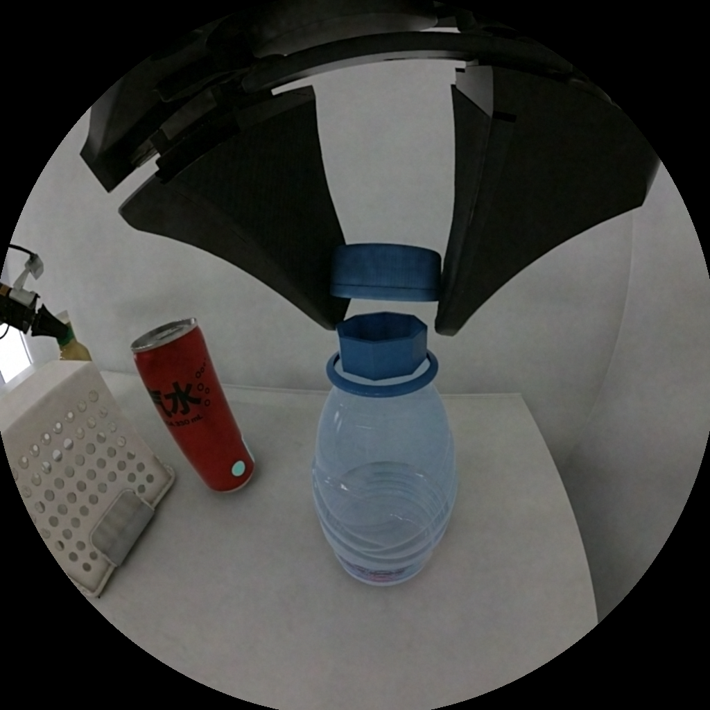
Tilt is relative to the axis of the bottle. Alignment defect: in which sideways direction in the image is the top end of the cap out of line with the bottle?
Right
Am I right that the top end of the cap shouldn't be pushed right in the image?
Yes
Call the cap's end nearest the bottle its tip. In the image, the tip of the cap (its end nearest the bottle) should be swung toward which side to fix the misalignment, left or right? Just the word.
right
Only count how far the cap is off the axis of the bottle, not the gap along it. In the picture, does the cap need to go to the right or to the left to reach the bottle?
It needs to go to the left.
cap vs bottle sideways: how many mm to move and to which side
1.9 mm, left
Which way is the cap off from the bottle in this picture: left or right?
right
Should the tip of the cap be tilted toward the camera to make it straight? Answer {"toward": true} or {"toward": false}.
{"toward": false}
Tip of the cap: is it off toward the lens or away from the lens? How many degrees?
Toward the lens, 9°
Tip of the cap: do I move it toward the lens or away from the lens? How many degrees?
Away from the lens, 9°
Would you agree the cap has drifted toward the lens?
No
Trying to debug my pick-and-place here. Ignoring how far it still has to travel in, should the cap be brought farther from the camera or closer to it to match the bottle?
Closer
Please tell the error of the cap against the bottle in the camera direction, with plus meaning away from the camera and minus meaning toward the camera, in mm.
+5.9 mm
